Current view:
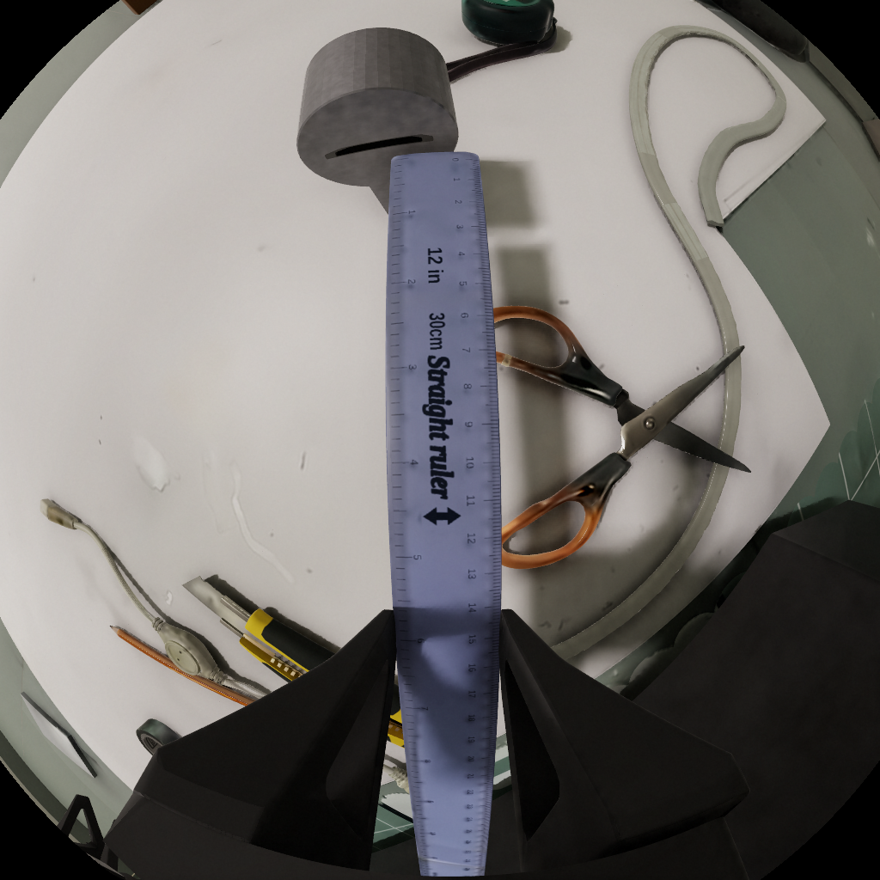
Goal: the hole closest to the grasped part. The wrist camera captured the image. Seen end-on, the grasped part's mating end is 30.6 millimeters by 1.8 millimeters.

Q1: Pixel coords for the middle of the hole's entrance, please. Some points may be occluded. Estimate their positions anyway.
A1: (377, 144)
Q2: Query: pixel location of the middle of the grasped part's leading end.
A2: (434, 153)
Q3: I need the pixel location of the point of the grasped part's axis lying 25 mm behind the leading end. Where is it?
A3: (436, 204)
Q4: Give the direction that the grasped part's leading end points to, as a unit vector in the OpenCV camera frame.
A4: [-0.03, -1.00, 0.04]
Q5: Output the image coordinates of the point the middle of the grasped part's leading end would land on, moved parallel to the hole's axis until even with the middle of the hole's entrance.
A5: (432, 135)
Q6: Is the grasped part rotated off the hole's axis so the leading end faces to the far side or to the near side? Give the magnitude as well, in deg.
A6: 6° to the far side
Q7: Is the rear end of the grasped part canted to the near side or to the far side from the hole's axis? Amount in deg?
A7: 6° to the near side
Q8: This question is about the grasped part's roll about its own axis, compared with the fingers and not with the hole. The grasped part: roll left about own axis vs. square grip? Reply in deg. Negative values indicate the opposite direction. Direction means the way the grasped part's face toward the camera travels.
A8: 0
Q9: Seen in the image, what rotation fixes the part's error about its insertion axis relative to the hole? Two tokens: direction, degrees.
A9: anticlockwise 2
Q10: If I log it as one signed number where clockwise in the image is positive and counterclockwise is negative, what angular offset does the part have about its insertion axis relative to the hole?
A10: 2°
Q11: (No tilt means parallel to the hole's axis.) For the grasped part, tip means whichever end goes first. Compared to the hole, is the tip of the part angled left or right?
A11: Right.
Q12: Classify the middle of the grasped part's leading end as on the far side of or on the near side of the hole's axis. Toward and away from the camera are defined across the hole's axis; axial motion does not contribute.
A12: near side
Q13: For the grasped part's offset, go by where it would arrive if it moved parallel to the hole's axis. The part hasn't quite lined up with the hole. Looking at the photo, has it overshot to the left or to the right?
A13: It has overshot to the right.
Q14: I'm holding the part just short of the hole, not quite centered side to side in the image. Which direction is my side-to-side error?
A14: Rightward.
